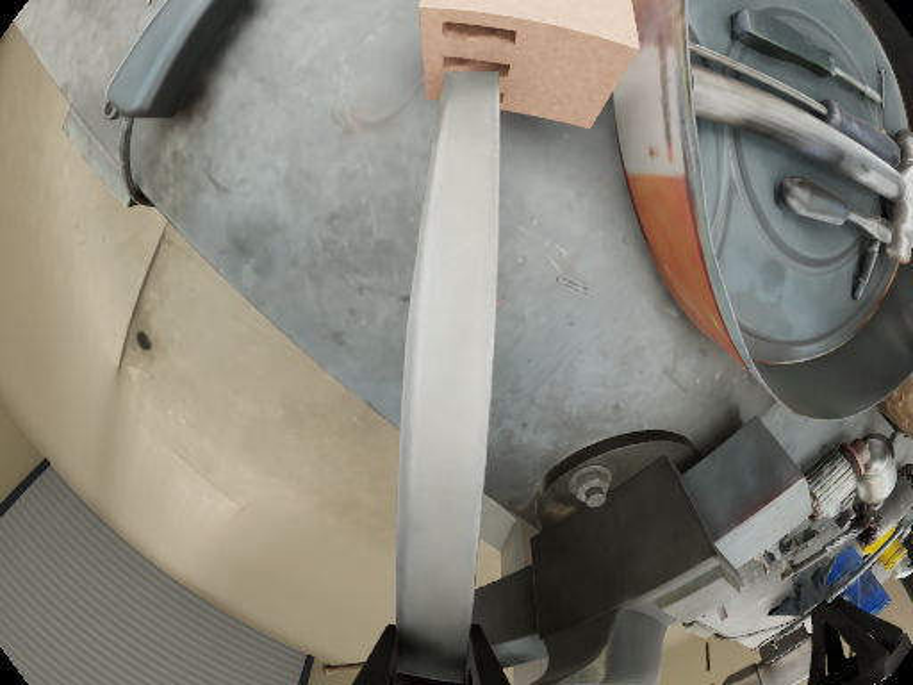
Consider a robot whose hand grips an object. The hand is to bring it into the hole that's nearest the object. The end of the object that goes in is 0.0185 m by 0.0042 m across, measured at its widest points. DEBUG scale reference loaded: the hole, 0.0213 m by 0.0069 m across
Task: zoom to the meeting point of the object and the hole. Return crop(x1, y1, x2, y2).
crop(370, 0, 680, 310)
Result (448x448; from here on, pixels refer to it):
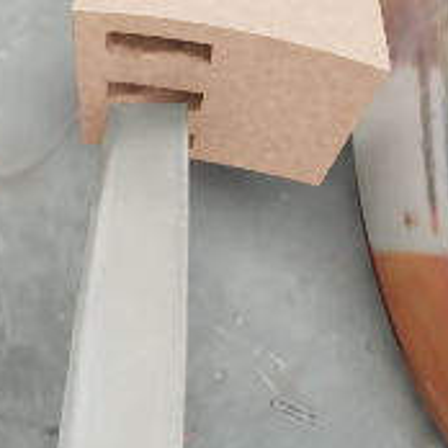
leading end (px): (148, 108)
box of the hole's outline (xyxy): [106, 80, 203, 112]
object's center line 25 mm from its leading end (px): (141, 201)
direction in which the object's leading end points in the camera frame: [0.08, -1.00, 0.01]
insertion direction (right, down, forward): [0.15, -0.99, 0.03]
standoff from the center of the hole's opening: 6.8 mm
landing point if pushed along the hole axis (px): (153, 87)
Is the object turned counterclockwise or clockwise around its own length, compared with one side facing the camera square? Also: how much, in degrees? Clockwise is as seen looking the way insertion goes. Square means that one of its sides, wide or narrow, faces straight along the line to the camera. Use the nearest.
10° counterclockwise
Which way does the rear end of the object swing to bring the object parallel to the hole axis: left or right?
left
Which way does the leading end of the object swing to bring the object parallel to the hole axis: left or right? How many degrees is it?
4° right
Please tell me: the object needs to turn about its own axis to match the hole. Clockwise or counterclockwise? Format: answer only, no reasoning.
clockwise
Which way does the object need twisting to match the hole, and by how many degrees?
Clockwise, 9°
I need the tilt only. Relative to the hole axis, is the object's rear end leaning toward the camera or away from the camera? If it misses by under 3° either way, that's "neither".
neither
